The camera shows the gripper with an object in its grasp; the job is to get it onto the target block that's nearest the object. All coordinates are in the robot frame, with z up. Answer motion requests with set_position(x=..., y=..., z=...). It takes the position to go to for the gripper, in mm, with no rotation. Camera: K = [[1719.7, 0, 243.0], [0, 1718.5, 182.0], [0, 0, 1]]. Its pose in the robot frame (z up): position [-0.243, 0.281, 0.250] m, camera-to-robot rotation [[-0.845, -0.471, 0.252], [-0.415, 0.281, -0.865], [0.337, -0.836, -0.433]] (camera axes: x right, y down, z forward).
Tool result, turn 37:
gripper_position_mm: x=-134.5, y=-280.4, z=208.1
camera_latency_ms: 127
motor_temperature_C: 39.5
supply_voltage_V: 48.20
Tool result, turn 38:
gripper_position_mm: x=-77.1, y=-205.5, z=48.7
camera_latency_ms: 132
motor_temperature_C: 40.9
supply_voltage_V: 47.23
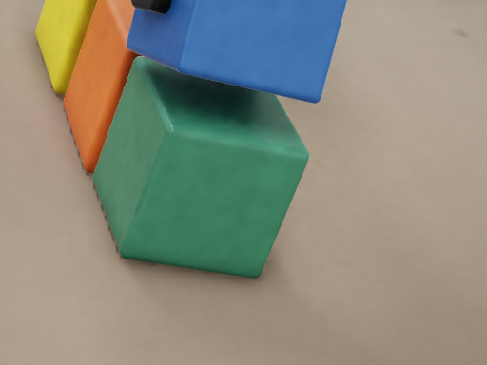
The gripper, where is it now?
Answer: x=-77.1, y=-205.5, z=48.7
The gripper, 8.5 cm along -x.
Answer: set_position(x=-162.1, y=-205.5, z=48.7)
